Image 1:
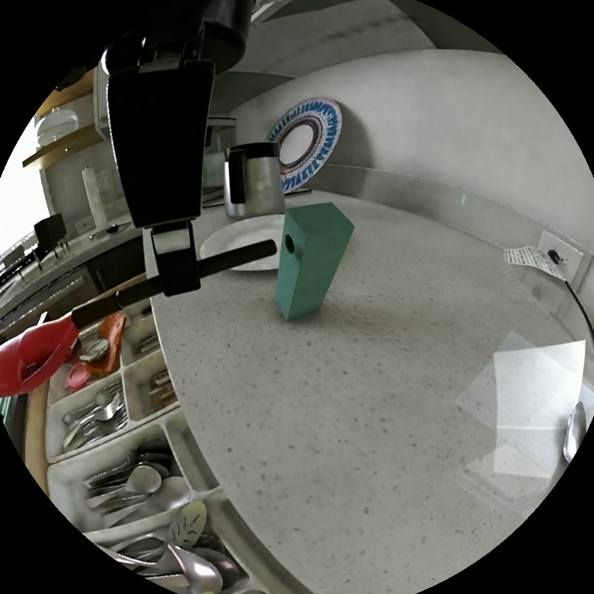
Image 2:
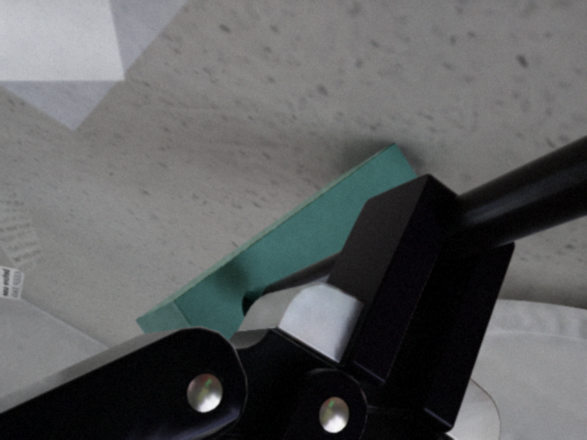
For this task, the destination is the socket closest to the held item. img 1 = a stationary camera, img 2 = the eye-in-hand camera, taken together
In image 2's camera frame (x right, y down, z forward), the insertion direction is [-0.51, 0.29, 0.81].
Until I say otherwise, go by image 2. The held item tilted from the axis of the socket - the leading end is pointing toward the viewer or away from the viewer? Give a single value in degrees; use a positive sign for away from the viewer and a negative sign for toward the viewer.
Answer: 1

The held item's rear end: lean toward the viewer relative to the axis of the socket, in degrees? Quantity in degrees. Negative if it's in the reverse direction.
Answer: 1

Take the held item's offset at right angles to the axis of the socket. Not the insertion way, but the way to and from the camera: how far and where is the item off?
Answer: 2.3 mm too close to the camera

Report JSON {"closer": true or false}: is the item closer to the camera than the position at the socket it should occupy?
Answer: {"closer": true}

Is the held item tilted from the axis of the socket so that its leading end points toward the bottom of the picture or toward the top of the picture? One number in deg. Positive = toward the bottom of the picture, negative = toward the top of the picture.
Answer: 1

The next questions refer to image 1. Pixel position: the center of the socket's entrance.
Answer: (289, 244)

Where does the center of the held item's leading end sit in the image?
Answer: (274, 246)

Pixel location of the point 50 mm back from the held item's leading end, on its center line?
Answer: (196, 270)

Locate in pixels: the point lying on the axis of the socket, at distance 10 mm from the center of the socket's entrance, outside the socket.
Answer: (275, 247)

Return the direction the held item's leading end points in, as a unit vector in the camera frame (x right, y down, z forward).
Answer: [0.87, -0.33, 0.37]

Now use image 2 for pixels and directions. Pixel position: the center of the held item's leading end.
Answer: (275, 303)

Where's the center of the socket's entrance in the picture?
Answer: (263, 307)

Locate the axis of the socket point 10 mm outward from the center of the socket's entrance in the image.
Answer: (280, 301)

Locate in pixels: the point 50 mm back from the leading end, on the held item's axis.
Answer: (390, 256)

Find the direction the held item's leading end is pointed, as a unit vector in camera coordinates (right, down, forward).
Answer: [-0.49, 0.30, 0.82]

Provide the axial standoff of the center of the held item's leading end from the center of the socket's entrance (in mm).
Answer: 11.1 mm

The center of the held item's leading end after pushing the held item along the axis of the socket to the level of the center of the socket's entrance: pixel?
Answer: (256, 309)

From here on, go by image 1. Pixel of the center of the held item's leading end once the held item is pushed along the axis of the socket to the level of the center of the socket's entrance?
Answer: (290, 242)

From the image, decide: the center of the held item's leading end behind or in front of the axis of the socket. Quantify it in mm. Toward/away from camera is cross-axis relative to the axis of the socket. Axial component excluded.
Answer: in front, 2.1 mm

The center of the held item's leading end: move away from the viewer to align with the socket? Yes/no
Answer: yes
